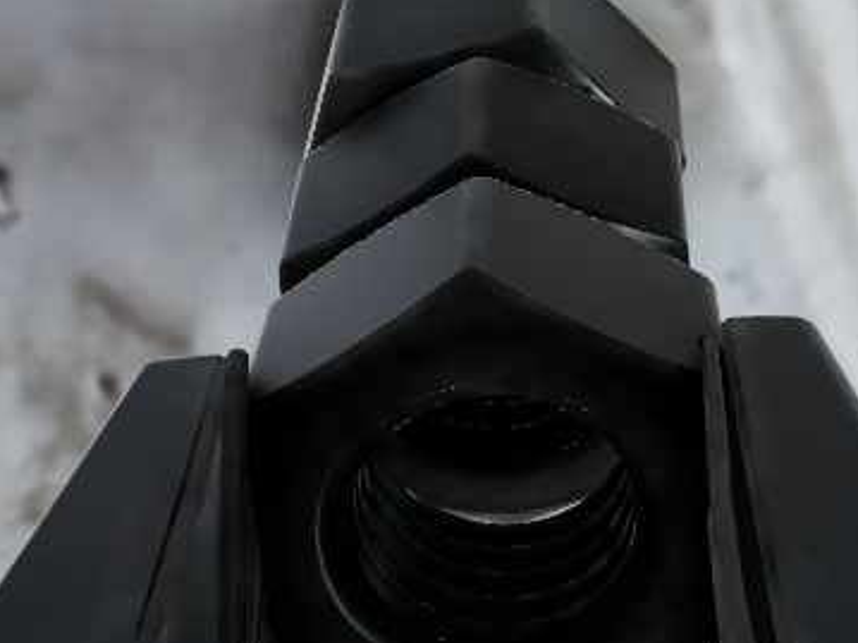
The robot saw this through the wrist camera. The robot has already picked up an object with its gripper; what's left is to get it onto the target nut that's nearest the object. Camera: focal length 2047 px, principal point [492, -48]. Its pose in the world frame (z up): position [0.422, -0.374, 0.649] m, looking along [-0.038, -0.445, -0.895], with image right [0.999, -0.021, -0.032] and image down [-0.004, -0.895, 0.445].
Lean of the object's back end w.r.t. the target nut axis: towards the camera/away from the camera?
towards

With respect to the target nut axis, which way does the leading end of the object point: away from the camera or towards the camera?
away

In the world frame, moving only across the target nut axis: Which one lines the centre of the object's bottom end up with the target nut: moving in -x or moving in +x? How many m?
-x, 0.001 m

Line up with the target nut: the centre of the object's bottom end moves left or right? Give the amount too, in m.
left, 0.001 m

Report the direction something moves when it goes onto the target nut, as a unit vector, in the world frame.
[0.00, 0.00, -1.00]

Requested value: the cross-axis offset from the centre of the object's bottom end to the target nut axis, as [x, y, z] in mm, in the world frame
[-0.7, -2.7, 0.0]

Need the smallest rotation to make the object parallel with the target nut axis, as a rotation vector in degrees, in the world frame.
[10, 0, 0]

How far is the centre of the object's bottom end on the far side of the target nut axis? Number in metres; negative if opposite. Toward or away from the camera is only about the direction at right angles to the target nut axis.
-0.003
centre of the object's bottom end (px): [499, 398]
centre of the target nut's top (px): [490, 362]
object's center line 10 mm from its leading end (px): [493, 513]
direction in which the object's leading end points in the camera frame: [0.03, -0.29, 0.96]
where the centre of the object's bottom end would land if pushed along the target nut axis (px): [503, 319]
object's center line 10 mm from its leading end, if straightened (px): [493, 546]
